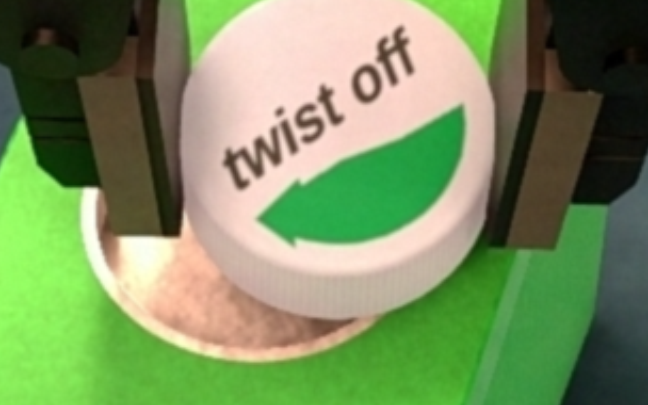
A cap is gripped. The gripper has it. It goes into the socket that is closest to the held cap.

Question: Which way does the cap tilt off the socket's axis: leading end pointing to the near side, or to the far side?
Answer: Far side
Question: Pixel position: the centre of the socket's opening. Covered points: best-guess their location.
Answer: [256, 208]
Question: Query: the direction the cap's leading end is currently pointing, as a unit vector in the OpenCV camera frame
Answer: [0.00, 0.29, 0.96]
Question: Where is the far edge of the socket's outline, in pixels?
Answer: [260, 77]
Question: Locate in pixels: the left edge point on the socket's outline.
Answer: [95, 205]
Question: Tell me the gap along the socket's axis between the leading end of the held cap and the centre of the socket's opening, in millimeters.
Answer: 4.9
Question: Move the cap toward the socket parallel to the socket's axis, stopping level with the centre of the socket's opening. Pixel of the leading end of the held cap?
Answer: [334, 196]
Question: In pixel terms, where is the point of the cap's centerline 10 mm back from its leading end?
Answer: [337, 133]
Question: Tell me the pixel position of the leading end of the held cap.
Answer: [336, 170]
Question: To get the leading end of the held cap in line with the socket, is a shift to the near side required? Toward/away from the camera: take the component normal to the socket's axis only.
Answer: Yes
